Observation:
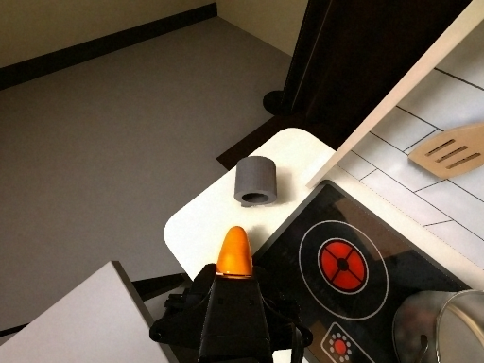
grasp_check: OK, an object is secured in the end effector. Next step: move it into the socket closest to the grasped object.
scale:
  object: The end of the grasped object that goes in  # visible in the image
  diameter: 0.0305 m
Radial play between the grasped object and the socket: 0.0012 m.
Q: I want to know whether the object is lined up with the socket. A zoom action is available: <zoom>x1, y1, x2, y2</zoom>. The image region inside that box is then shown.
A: <zoom>160, 140, 300, 280</zoom>
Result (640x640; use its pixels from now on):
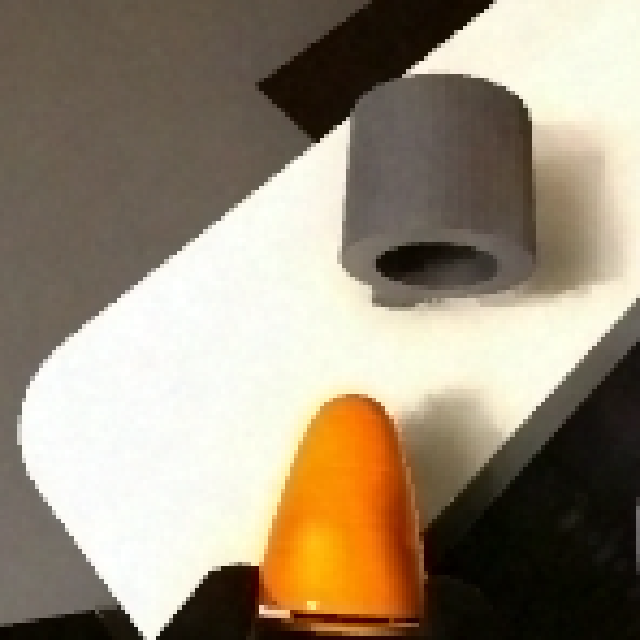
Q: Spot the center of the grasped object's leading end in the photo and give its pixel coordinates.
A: (355, 394)
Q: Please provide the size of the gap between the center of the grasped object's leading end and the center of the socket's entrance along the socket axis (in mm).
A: 33.7 mm
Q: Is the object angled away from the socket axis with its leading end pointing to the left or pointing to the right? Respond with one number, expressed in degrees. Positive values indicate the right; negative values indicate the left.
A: 0
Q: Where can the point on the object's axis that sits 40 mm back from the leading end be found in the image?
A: (342, 579)
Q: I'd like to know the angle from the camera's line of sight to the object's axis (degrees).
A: 79°
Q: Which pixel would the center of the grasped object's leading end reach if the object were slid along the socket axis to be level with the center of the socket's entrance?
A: (363, 264)
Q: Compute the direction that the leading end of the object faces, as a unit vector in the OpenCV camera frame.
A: [0.06, -0.89, 0.45]
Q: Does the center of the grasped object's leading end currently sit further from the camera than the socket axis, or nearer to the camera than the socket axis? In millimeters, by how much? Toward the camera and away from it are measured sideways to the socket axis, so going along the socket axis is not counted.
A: Hard to tell from this view: somewhere between 10.0 mm nearer and 3.0 mm further. I'd look again from closer, or from another side.
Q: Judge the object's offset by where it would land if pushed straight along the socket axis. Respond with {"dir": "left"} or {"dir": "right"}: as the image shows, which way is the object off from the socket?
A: {"dir": "left"}
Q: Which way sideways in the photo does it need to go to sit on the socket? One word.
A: right
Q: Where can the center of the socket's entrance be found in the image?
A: (437, 267)
